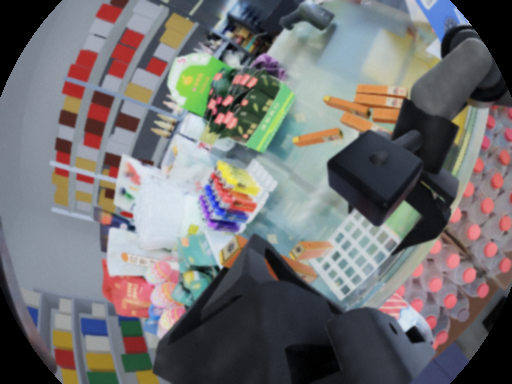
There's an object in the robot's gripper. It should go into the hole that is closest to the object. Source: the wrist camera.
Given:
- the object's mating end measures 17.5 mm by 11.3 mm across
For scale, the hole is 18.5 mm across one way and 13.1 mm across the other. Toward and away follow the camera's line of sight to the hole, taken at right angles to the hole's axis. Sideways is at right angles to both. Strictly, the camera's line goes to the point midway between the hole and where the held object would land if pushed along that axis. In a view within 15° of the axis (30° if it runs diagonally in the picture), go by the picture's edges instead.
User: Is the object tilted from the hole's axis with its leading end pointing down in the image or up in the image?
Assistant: Down
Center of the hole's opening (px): [340, 265]
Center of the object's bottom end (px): [307, 278]
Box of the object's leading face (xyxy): [297, 266, 318, 289]
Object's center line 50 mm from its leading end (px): [266, 264]
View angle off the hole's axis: 21 deg
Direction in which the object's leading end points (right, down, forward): [0.72, 0.48, 0.49]

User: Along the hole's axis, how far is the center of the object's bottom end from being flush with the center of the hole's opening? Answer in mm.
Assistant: Can't tell exactly from this far: probably 77 to 102 mm. A closer look would settle it.
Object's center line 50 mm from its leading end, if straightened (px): [267, 288]
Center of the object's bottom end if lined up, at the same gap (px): [305, 275]
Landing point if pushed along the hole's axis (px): [341, 266]
